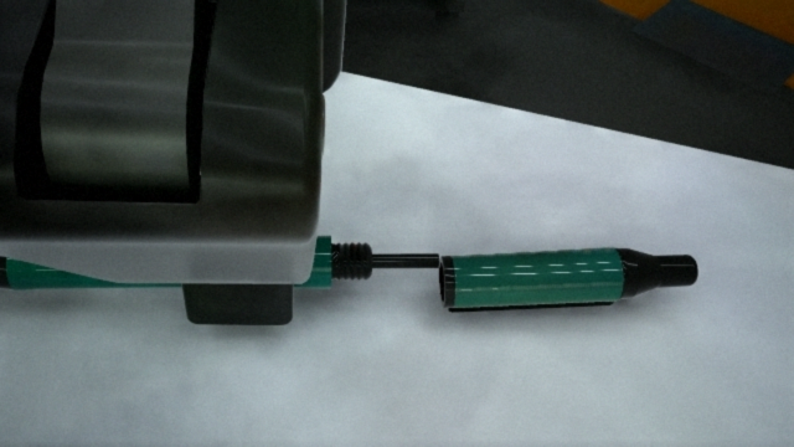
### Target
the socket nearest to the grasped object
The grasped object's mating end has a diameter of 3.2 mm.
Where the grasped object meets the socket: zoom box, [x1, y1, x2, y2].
[320, 180, 470, 330]
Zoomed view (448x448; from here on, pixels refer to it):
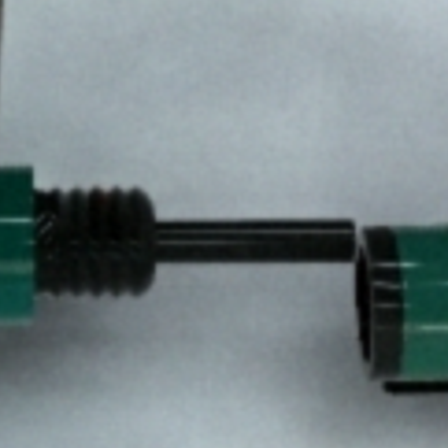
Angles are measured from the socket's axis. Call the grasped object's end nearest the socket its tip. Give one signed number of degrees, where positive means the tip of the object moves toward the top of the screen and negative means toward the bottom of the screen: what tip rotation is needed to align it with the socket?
2
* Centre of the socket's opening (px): (364, 304)
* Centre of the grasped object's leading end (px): (352, 241)
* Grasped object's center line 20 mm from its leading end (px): (76, 243)
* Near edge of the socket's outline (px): (371, 305)
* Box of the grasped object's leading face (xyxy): [348, 219, 356, 263]
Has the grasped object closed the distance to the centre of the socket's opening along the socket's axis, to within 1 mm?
Yes
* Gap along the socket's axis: 1 mm
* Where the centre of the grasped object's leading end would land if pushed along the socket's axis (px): (360, 240)
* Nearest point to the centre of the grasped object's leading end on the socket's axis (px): (355, 305)
